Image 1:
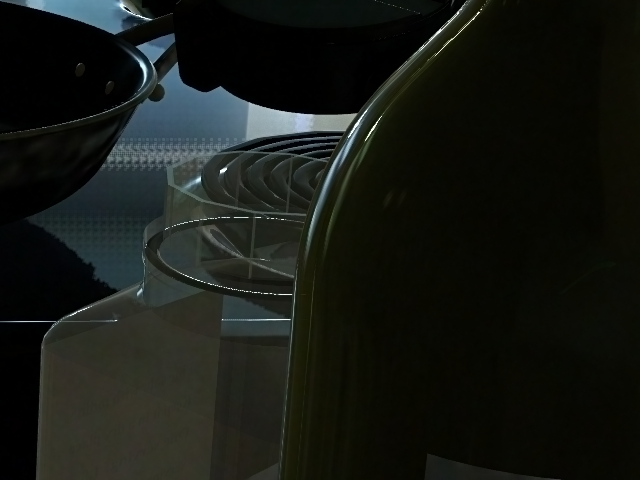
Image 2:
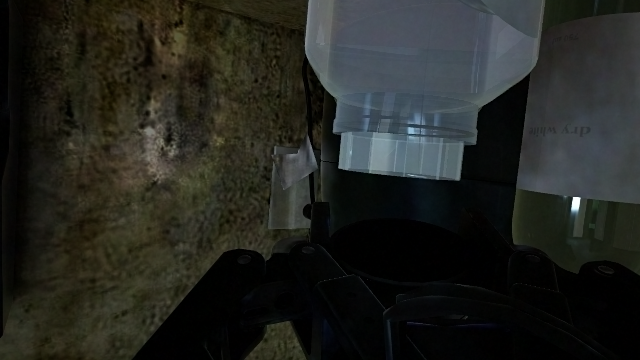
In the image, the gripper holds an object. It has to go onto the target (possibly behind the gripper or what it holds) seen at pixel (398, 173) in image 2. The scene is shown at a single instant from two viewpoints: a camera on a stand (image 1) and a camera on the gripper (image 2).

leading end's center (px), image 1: (332, 59)
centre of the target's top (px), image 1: (274, 181)
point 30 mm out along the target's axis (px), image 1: (285, 48)
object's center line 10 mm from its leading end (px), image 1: (331, 17)
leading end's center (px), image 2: (400, 246)
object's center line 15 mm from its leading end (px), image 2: (398, 281)
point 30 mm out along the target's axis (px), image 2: (390, 246)
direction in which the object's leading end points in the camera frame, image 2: [0.01, -0.95, -0.30]
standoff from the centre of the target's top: 26.6 mm
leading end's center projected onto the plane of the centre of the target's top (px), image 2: (408, 176)
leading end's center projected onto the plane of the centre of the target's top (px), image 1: (321, 173)
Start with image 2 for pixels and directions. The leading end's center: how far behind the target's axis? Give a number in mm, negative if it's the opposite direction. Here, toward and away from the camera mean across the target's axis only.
-13.6
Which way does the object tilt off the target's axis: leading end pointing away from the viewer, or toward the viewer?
toward
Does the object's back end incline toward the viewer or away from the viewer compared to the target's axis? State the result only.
away
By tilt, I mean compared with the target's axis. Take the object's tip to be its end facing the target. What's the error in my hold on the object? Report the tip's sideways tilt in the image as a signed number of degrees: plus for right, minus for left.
-1.5°
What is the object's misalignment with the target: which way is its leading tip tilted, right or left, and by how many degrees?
Left, 1.5 degrees
